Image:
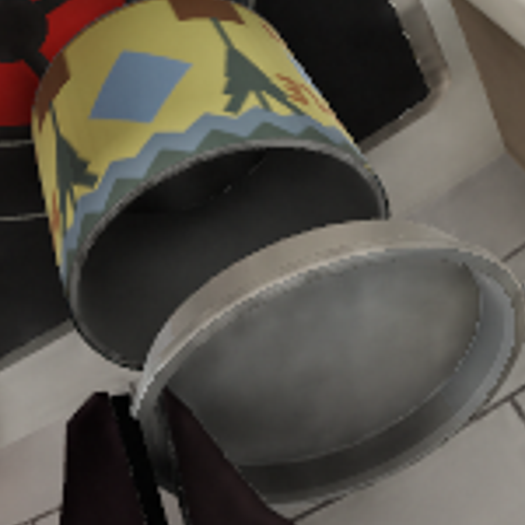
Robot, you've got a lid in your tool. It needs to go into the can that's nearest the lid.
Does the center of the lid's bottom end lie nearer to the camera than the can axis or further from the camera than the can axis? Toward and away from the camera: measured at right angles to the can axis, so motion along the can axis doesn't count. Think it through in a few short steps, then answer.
Leading end at (320, 356), can at (236, 273)
Gap along the axis ≈ 26.3 mm
Pushed straight in, it lands at (266, 245)
Its miss has a component of 12.6 px nearer to the camera
Scale that way ≈ 3.42 px/mm
Offset = 12.6 / 3.42 = 3.7 mm
=> Nearer
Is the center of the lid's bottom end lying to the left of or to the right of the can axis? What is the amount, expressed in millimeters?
7.1 mm right
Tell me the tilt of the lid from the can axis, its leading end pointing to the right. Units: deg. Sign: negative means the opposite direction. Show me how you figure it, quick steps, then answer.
Leading end at (320, 356)
10 mm back along its center line: (342, 403)
If it were straight, that would be at (345, 405)
The difference has a component of 2.4 px to the left
At about 6.56 px/mm, that's 2.4 / 6.56 = 0.4 mm
Its tail end leans asin(0.4 / 10) = 2° that way, so its leading end points to the right
=> 2
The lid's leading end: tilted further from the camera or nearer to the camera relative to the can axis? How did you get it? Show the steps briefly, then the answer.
Leading end at (320, 356)
10 mm back along its center line: (342, 403)
If it were straight, that would be at (345, 405)
The difference has a component of 2.3 px nearer to the camera
At about 2.88 px/mm, that's 2.3 / 2.88 = 0.8 mm
Its tail end leans asin(0.8 / 10) = 5° that way, so its leading end points further from the camera
=> Further
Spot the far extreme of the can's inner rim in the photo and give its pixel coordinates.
(274, 349)
